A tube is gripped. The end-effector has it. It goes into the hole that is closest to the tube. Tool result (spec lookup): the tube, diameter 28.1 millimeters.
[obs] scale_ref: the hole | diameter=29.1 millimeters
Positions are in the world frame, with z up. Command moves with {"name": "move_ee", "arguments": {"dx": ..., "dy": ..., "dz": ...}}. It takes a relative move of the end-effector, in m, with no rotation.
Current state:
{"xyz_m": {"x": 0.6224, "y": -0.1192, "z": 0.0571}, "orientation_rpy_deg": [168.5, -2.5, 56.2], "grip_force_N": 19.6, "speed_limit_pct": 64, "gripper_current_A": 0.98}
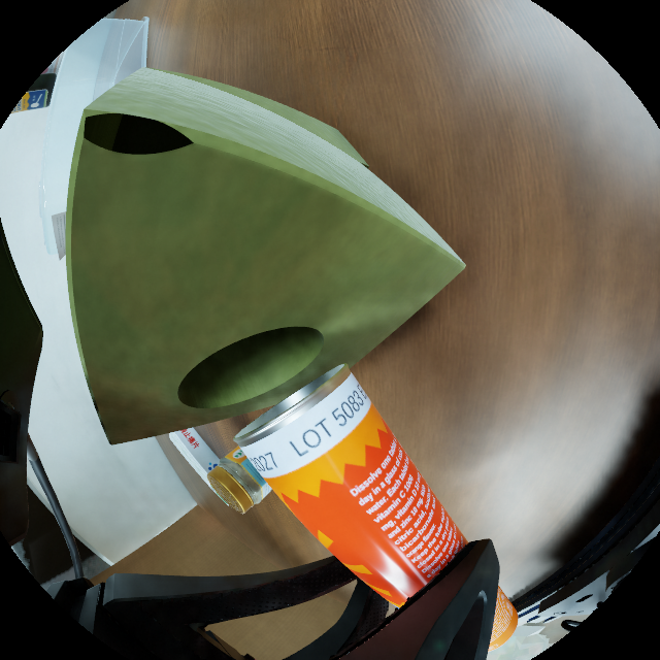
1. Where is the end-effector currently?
{"x": 0.6224, "y": -0.1192, "z": 0.0571}
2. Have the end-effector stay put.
{"name": "move_ee", "arguments": {"dx": 0.0000, "dy": 0.0000, "dz": 0.0000}}
